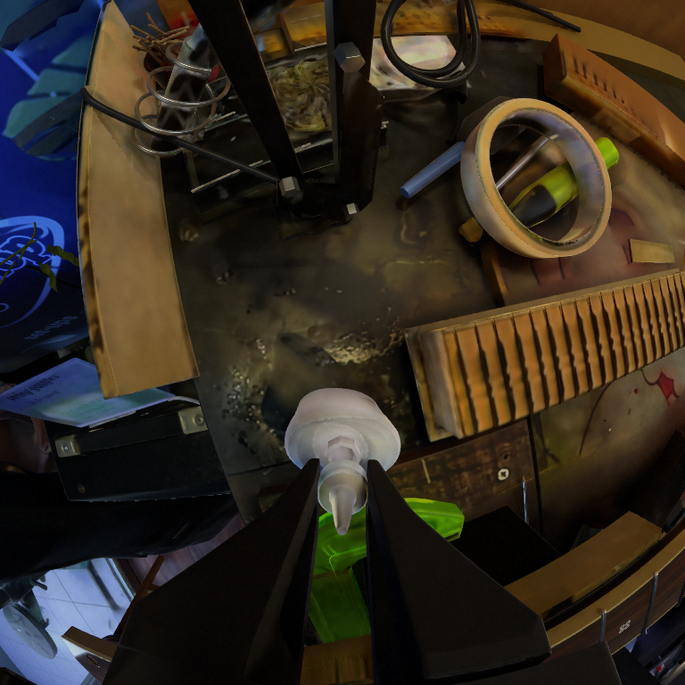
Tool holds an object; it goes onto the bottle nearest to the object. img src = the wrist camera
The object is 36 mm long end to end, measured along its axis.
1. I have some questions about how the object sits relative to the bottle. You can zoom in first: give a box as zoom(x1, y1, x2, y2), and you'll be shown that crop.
zoom(270, 430, 420, 580)
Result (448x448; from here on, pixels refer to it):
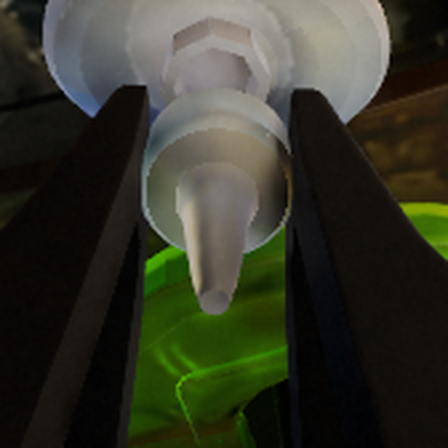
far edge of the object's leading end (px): (222, 222)
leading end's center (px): (218, 156)
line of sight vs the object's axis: 20 degrees
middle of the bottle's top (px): (216, 87)
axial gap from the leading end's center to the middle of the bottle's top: 2.1 mm

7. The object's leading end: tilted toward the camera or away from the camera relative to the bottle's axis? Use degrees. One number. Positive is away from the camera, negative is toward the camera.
3

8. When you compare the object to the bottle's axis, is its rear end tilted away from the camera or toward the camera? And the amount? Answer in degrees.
3 degrees toward
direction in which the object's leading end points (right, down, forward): [0.01, 0.06, 1.00]

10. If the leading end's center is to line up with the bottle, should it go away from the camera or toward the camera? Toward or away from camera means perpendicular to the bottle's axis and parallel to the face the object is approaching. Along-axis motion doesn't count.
toward

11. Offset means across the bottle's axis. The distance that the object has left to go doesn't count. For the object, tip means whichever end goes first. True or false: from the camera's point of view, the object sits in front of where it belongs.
False
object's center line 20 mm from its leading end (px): (216, 227)
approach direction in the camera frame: [-0.02, 0.00, 1.00]

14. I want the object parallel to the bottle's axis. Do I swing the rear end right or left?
right

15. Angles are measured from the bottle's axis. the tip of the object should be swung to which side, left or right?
left
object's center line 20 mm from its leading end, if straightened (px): (223, 237)
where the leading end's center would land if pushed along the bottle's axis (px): (217, 149)
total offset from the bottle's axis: 7.6 mm
